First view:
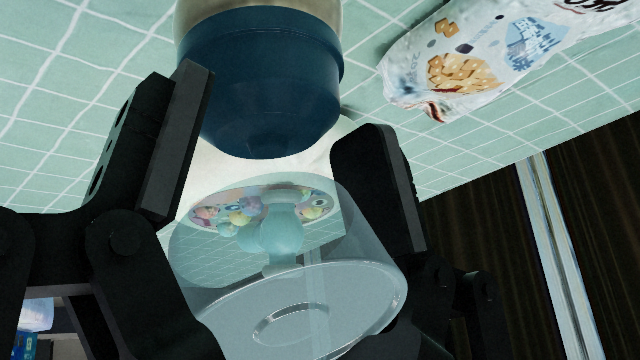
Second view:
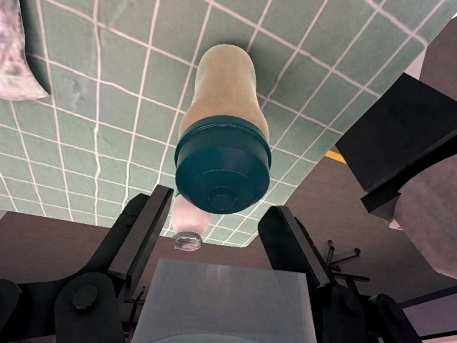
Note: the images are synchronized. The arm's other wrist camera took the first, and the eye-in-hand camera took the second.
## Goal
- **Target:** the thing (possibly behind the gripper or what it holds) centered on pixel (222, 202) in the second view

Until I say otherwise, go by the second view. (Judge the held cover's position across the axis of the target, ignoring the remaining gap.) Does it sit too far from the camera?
Yes.
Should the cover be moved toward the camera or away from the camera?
toward the camera
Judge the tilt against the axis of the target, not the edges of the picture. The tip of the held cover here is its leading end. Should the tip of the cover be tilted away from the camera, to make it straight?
Yes
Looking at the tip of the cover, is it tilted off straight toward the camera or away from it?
Toward
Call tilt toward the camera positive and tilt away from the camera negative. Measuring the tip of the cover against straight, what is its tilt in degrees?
+21°
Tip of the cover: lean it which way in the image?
Left
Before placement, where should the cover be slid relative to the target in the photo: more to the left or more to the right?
It should be slid more to the left.
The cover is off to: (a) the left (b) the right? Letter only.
b
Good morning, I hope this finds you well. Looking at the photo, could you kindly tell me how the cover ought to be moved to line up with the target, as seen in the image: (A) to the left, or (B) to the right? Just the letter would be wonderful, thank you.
A
